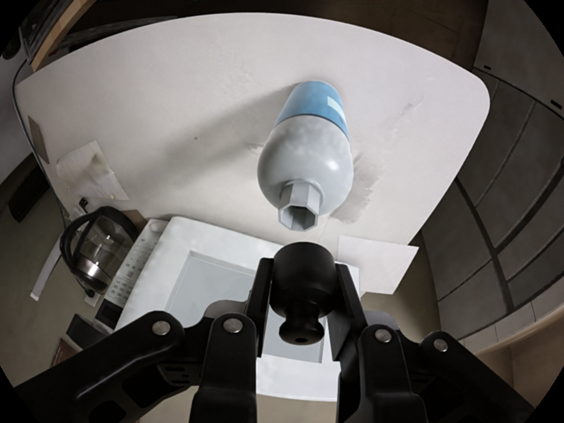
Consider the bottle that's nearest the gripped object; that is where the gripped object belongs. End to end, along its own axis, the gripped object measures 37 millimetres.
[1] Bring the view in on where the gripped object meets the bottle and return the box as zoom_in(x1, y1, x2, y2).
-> zoom_in(210, 130, 420, 340)
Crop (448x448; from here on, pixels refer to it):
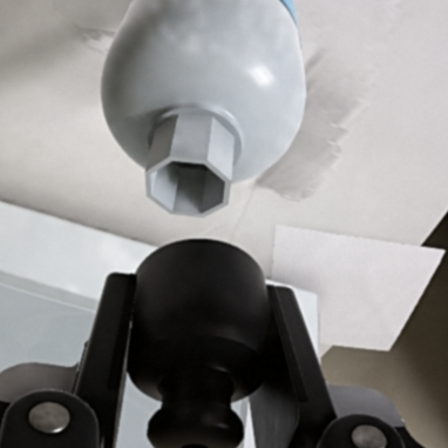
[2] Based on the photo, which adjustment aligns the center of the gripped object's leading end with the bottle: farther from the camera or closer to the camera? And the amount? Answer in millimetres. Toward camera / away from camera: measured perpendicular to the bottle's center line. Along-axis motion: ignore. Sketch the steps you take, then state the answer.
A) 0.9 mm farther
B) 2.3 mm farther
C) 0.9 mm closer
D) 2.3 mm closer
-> Leading end at [199, 285], bottle at [187, 188]
Gap along the axis ≈ 27.2 mm
Pushed straight on, it lands at [211, 189]
Its miss has a component of 2.5 px closer to the camera
Scale that way ≈ 2.75 px/mm
Offset = 2.5 / 2.75 = 0.9 mm
Answer: A
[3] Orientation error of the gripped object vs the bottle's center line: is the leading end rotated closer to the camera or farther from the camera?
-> farther
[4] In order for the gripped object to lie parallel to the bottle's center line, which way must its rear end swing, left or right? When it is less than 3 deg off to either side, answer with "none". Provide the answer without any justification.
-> left
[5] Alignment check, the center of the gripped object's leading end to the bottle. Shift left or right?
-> left
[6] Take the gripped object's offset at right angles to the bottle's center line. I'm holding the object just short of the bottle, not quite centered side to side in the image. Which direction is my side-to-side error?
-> Rightward.
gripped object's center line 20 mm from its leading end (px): [197, 365]
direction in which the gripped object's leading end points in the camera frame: [0.08, -0.55, 0.83]
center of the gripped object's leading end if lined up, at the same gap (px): [171, 283]
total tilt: 14 deg
